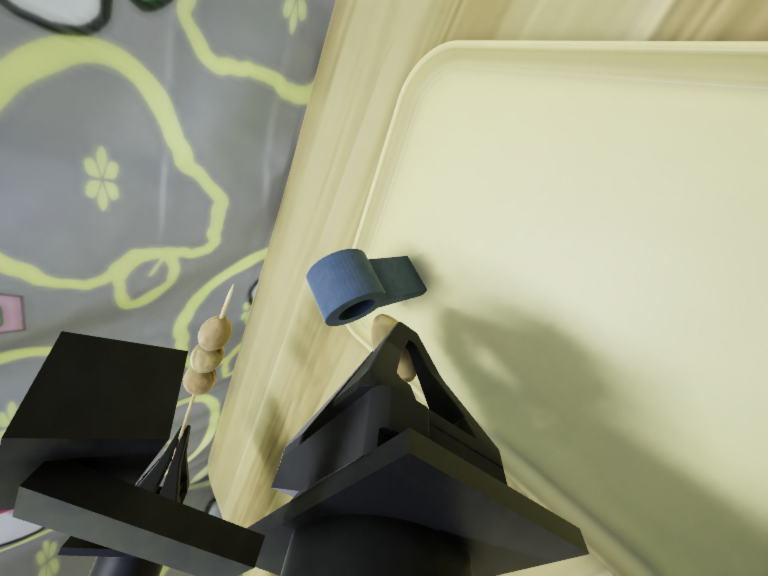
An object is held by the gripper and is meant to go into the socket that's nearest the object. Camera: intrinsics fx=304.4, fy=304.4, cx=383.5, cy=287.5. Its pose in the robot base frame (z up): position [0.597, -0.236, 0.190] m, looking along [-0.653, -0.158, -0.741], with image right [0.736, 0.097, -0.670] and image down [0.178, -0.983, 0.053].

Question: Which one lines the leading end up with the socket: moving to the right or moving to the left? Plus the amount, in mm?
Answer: 10.4 mm left
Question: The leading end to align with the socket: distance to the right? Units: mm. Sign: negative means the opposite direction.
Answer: -10.4
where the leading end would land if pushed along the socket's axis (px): (371, 301)
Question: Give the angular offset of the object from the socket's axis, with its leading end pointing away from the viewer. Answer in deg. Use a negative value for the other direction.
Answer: -2
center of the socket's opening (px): (356, 309)
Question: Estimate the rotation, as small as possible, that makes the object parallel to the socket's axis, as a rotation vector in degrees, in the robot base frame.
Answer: [-1, -1, 1]
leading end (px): (378, 315)
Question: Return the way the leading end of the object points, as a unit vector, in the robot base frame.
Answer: [-0.67, 0.74, 0.02]
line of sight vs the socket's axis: 72°
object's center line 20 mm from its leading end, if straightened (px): (393, 345)
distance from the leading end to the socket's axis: 10.9 mm
